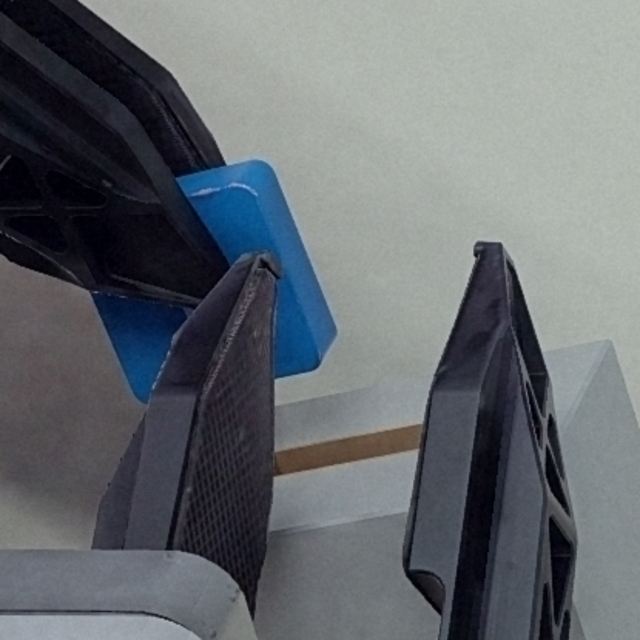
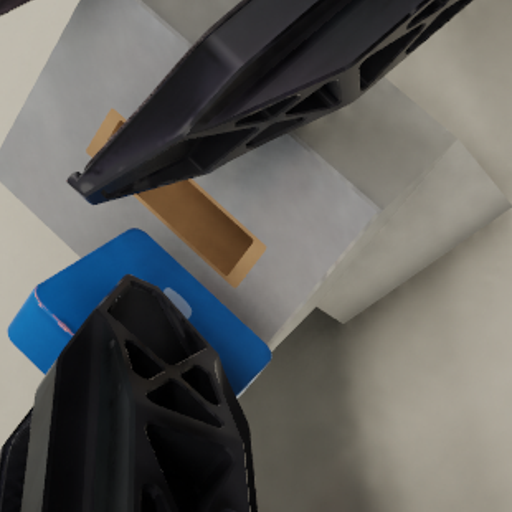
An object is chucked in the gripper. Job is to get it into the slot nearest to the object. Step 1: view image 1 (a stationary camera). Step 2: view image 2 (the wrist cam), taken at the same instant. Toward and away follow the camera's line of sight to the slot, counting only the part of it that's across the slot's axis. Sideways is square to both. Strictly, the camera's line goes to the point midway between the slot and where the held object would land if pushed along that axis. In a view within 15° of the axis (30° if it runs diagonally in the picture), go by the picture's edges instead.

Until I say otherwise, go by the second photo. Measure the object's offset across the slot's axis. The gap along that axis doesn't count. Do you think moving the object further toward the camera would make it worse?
Yes

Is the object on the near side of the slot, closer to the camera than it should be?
Yes

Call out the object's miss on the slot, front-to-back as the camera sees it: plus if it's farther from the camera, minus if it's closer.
-0.7 mm

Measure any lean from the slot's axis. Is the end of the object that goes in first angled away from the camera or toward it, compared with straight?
away

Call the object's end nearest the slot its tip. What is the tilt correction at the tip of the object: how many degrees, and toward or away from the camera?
4° toward the camera

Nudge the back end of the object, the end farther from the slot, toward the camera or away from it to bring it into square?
Away from it

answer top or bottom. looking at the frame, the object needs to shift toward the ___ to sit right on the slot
top

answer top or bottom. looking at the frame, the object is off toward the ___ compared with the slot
bottom
